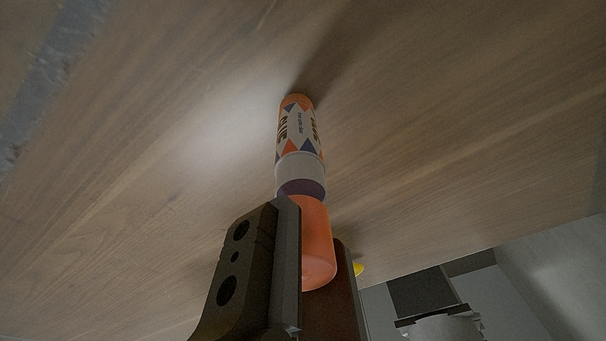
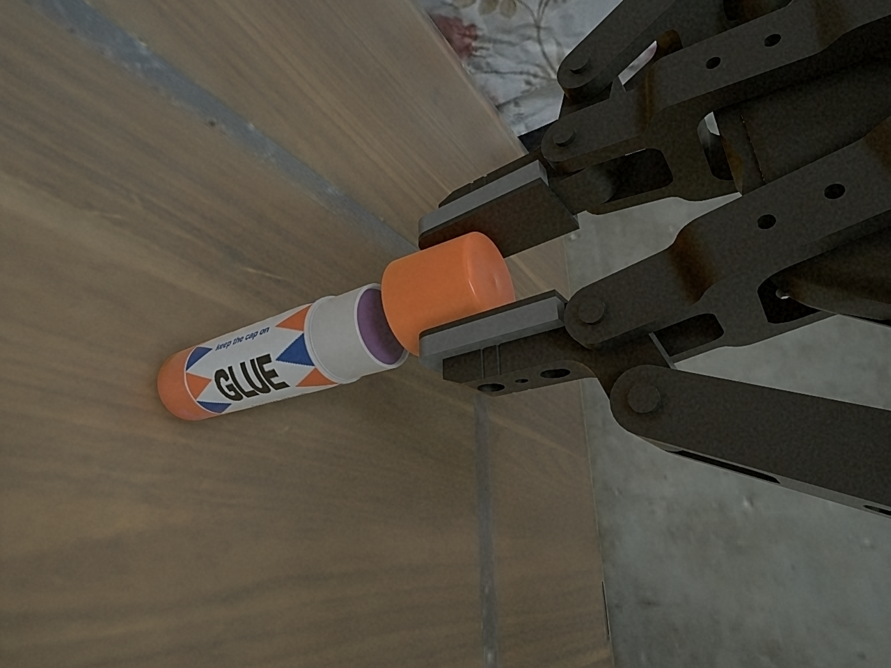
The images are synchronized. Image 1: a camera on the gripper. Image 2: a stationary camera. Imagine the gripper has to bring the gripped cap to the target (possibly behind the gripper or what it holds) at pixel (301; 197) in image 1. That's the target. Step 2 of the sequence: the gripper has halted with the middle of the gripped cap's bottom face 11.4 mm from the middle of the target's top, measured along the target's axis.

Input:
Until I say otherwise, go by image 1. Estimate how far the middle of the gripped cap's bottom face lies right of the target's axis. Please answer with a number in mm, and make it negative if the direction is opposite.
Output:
-2.5
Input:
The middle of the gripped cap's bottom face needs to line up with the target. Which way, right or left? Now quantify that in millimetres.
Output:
right, 2.5 mm
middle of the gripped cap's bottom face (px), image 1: x=296, y=217
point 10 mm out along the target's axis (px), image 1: x=302, y=214
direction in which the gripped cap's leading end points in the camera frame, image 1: [-0.05, -0.61, 0.79]
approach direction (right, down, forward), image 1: [-0.05, -0.64, 0.77]
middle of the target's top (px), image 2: x=385, y=325
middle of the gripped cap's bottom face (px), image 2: x=412, y=308
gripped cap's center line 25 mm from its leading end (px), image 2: x=494, y=280
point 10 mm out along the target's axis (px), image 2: x=413, y=316
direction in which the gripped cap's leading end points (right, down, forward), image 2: [-0.84, 0.24, 0.48]
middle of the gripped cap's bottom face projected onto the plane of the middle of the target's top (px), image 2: x=380, y=318
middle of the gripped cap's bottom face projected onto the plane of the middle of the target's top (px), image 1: x=295, y=197
